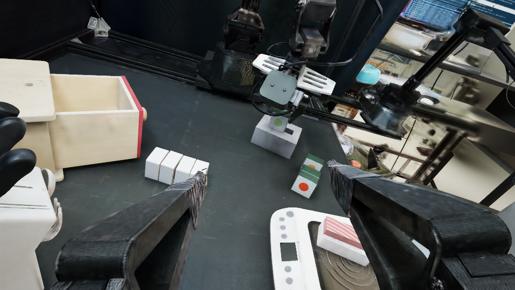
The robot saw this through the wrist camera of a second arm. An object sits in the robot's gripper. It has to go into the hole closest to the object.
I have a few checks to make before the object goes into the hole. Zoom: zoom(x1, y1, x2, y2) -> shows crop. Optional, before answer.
zoom(220, 80, 320, 180)
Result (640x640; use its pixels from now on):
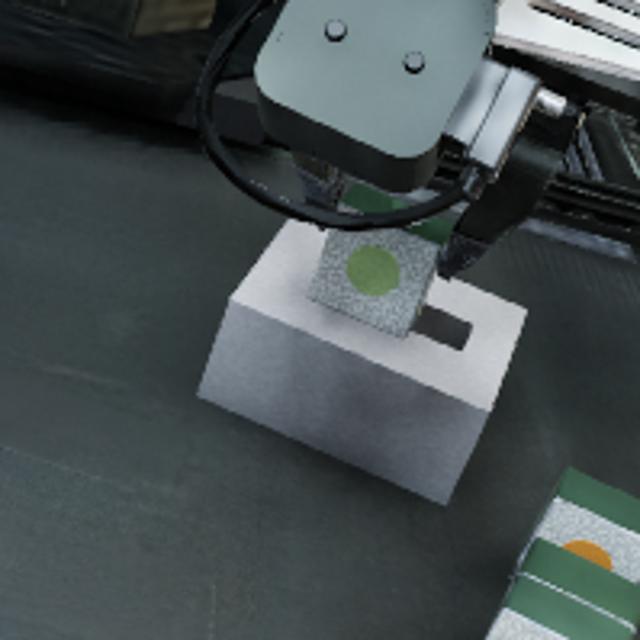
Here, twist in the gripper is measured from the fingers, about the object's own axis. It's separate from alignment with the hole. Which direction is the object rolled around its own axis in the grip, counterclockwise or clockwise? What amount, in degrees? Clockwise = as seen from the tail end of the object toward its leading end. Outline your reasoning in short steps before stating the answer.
Across its leading end, its midline runs from (313, 286) to (412, 328)
Square in the fingers, that would run from (314, 285) to (411, 329)
So it's rolled about 2° counterclockwise
=> counterclockwise, 2°
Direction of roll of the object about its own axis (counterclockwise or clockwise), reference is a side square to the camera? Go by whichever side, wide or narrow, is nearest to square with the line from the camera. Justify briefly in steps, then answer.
Across its leading end, its midline runs from (313, 286) to (412, 328)
Square to the camera, that would run from (312, 288) to (413, 326)
So it's rolled about 5° clockwise
=> clockwise
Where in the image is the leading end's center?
(362, 307)
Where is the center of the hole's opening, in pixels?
(417, 316)
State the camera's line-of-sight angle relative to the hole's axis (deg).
63°
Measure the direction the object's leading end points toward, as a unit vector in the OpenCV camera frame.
[-0.28, 0.80, 0.54]
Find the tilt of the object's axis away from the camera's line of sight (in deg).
62°
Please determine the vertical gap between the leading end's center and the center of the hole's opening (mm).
1.4 mm
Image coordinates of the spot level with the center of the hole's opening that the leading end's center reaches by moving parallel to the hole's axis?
(361, 310)
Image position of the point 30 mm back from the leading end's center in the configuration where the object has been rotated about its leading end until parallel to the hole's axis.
(392, 234)
